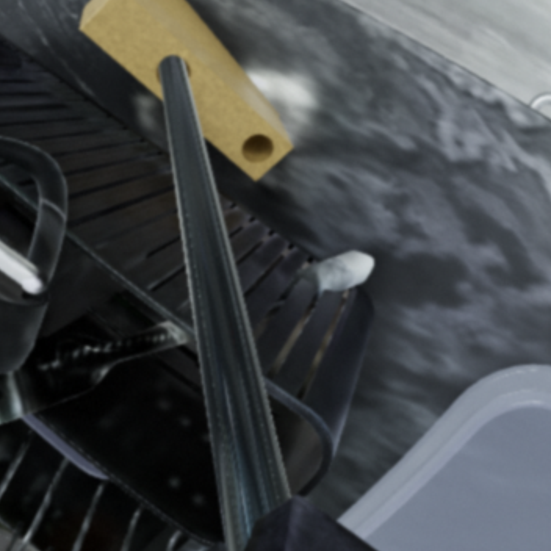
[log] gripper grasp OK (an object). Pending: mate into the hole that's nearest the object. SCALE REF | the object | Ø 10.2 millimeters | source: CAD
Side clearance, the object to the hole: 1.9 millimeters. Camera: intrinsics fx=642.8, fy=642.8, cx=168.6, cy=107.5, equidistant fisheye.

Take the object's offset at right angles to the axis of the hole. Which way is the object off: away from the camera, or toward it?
toward
